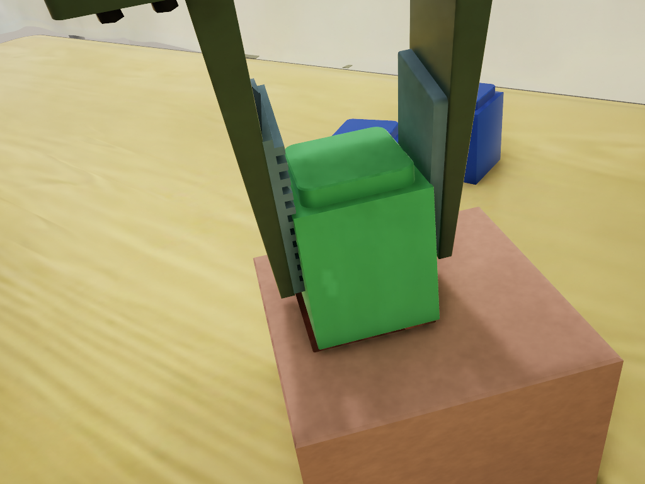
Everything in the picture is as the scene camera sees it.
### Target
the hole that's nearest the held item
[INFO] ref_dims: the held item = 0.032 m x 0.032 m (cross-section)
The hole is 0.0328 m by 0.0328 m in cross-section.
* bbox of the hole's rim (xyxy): [290, 254, 436, 352]
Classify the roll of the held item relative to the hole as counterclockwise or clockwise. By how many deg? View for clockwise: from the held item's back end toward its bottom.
1° clockwise
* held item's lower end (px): (363, 298)
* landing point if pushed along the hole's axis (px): (363, 300)
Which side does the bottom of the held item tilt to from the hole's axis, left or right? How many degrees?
1° right
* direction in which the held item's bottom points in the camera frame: [0.14, 0.83, 0.54]
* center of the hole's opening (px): (358, 298)
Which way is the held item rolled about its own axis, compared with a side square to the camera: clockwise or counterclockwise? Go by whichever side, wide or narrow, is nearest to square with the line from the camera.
counterclockwise
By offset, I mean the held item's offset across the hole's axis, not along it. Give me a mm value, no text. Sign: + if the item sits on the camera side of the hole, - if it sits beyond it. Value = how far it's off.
1
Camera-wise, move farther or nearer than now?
Farther
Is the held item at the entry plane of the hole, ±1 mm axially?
yes
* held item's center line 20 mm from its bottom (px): (355, 237)
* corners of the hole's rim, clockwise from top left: (290, 278), (395, 254), (436, 322), (313, 352)
